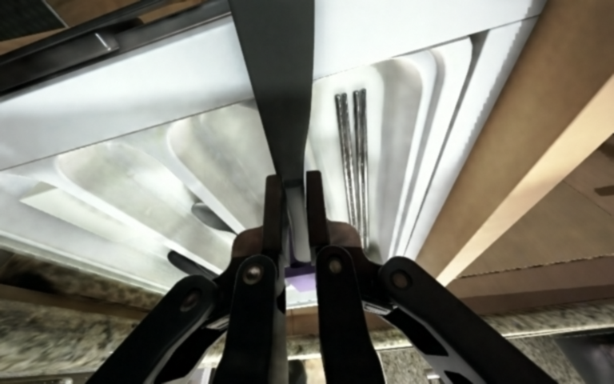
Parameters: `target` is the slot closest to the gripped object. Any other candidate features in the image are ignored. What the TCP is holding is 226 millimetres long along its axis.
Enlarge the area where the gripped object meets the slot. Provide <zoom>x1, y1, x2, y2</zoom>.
<zoom>240, 200, 340, 300</zoom>
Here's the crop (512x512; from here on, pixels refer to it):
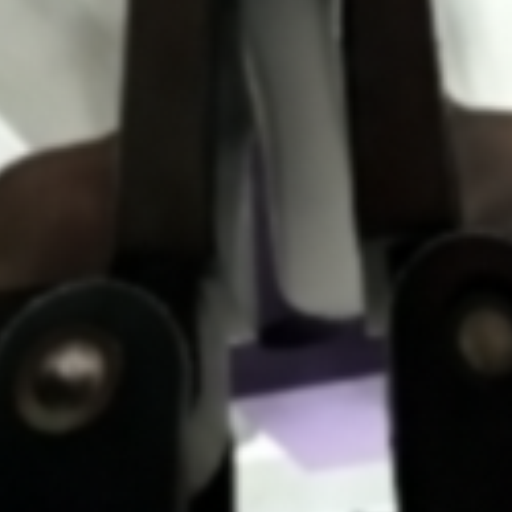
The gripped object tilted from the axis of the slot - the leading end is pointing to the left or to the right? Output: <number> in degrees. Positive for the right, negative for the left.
-11
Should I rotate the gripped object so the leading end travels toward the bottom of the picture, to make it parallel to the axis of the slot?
yes
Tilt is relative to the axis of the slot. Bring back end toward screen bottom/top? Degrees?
Toward screen top, 3°
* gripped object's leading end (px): (342, 308)
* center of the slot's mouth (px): (307, 329)
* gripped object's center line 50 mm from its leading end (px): (324, 193)
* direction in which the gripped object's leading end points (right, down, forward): [0.05, 0.61, 0.79]
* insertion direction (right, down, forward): [0.24, 0.63, 0.74]
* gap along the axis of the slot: 9 mm
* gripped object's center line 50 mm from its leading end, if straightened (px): (259, 183)
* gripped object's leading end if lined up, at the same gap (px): (293, 311)
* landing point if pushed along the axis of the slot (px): (354, 326)
